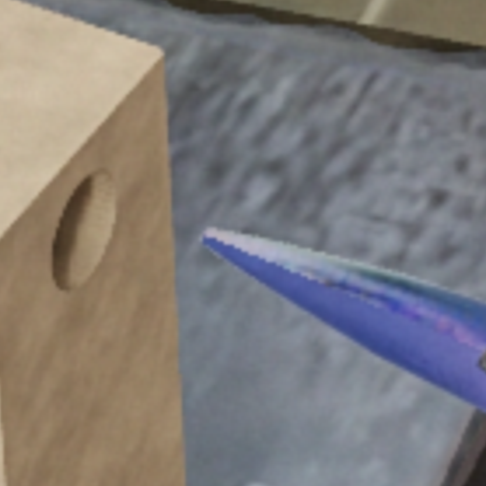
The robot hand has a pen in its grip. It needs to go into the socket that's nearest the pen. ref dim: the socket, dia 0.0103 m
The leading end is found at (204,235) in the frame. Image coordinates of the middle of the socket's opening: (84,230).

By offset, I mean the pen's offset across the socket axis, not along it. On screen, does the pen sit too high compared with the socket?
Yes
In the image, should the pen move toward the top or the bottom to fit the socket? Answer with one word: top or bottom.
bottom
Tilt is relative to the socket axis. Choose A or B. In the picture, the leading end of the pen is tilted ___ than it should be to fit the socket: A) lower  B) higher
B
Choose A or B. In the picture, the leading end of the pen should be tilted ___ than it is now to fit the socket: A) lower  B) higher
A
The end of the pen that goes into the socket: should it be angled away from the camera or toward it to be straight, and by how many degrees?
Away from the camera, 7°
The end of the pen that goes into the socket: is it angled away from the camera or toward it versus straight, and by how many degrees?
Toward the camera, 7°
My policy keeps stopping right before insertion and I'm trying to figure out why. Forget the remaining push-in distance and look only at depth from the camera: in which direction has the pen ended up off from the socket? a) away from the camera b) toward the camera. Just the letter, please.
b
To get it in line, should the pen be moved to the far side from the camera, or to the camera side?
To the far side from the camera, 1.0 mm.
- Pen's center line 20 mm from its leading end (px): (427,330)
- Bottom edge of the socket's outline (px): (63,291)
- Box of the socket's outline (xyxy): [51, 169, 116, 291]
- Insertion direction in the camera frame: [-0.86, -0.33, 0.38]
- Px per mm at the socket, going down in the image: 12.4
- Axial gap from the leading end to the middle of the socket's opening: 10.5 mm
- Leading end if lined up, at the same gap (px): (197,270)
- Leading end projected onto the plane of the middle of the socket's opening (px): (90,195)
